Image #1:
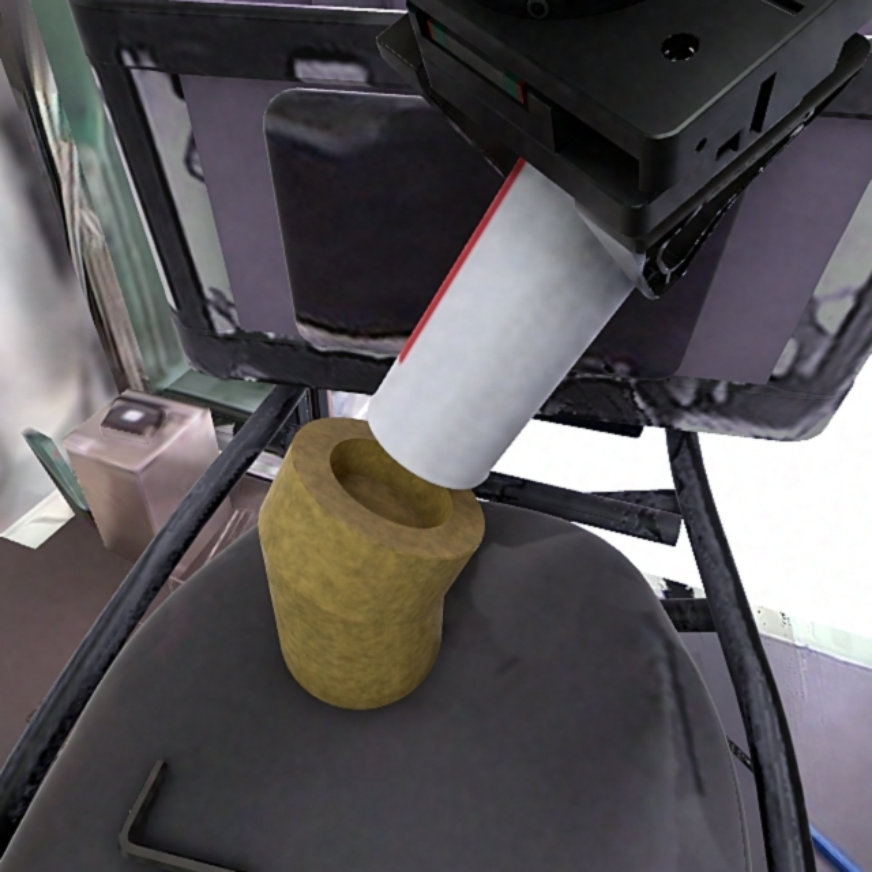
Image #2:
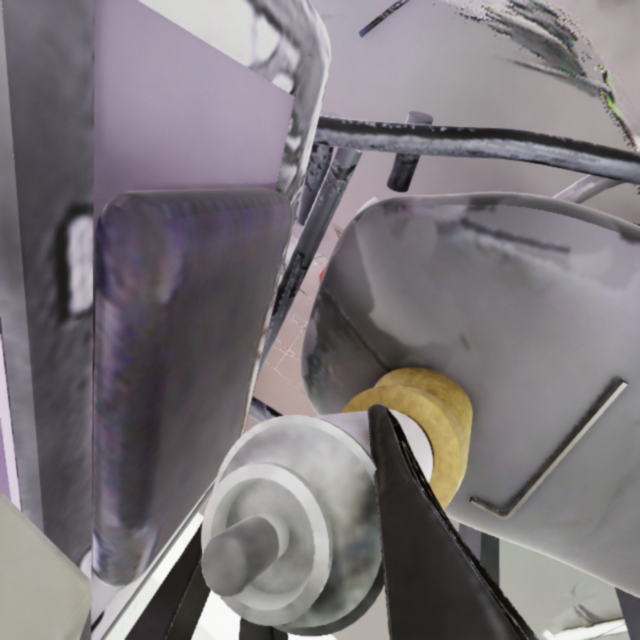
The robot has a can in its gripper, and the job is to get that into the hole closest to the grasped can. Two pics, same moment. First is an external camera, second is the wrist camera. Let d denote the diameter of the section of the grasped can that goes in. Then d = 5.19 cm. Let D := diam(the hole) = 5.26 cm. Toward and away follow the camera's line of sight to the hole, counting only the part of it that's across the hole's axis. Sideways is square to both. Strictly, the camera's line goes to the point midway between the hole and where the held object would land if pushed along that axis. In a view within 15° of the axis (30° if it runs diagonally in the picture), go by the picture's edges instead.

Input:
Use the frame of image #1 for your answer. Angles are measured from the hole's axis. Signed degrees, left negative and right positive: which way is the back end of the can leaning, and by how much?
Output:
+4°

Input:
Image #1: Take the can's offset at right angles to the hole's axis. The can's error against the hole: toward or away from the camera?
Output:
Toward

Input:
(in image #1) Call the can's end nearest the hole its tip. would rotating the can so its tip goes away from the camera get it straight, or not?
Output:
no

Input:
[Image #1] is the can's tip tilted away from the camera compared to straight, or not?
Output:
yes

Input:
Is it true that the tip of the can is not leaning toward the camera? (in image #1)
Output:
Yes

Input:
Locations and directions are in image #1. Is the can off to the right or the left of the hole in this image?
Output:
The right

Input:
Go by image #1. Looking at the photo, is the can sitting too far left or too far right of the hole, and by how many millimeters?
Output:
Too far right, 3.7 mm

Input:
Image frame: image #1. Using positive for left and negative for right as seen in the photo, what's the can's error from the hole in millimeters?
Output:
-3.7 mm
